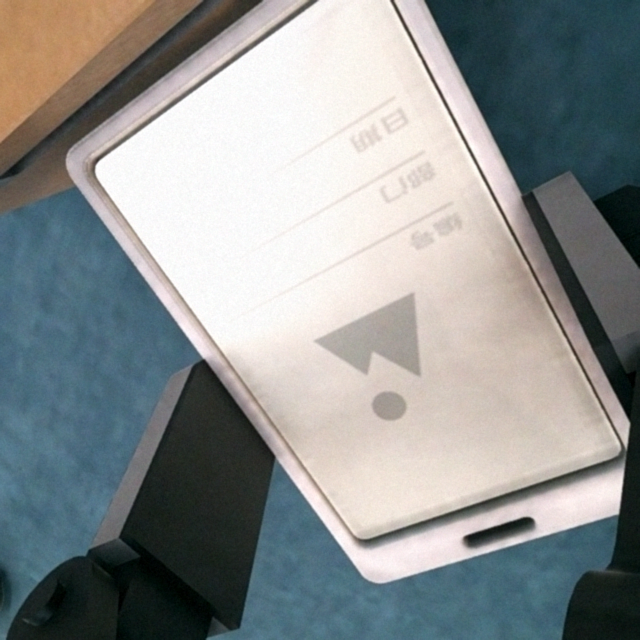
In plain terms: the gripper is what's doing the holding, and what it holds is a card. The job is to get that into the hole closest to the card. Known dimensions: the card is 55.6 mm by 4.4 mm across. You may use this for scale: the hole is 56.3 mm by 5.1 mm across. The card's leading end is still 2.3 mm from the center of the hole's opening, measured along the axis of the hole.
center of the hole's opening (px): (119, 80)
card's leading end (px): (201, 50)
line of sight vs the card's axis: 81°
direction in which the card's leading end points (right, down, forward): [-0.53, -0.81, -0.28]
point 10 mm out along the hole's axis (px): (162, 146)
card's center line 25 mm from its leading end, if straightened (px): (297, 210)
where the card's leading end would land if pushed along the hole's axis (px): (192, 34)
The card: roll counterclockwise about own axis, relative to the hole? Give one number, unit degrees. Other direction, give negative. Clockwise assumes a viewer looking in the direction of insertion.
-8
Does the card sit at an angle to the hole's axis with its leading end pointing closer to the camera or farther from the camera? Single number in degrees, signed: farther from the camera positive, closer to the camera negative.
-3
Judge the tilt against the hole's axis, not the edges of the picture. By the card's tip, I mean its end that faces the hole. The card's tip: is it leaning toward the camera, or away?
toward
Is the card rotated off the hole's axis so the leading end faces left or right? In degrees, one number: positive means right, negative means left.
-1
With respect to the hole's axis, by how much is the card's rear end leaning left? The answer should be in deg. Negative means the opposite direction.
-1
